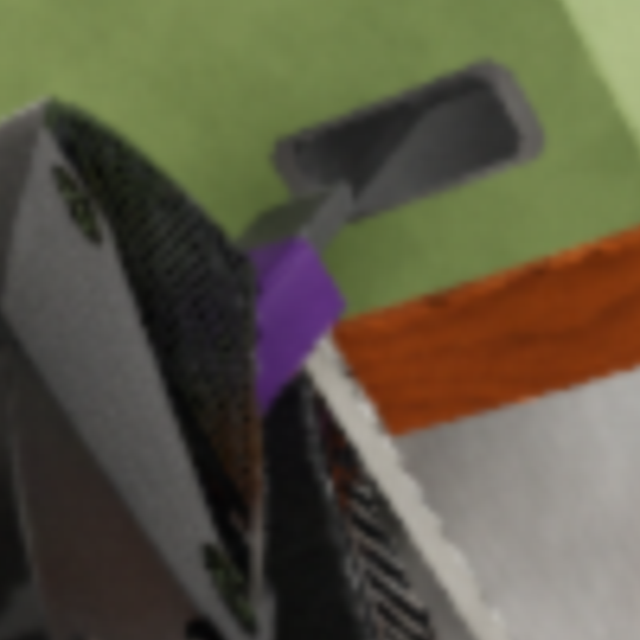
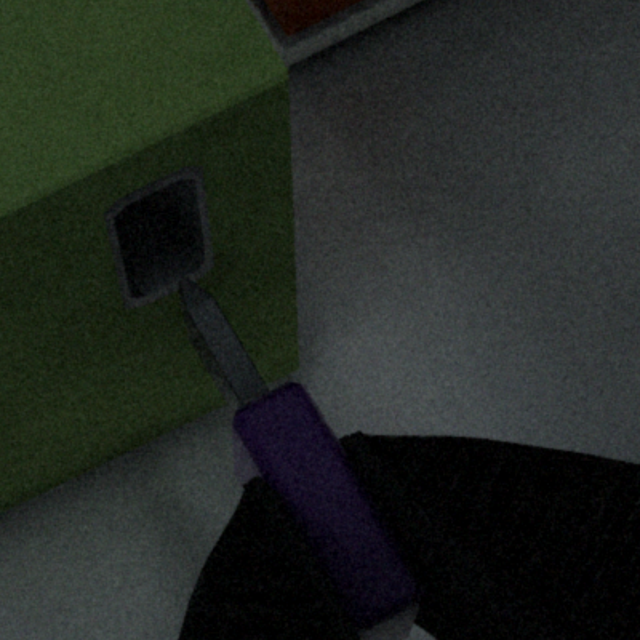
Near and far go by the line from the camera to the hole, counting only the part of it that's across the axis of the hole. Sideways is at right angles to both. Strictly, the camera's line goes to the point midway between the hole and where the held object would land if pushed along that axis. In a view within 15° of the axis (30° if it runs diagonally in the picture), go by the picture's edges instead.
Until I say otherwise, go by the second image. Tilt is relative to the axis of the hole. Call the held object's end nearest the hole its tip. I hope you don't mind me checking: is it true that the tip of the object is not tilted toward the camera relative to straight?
No
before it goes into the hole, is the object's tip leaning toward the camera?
yes
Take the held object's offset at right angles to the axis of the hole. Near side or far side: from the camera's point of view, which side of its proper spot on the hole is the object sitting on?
Far side
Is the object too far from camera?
Yes
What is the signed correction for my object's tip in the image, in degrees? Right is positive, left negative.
2°
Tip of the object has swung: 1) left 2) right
1
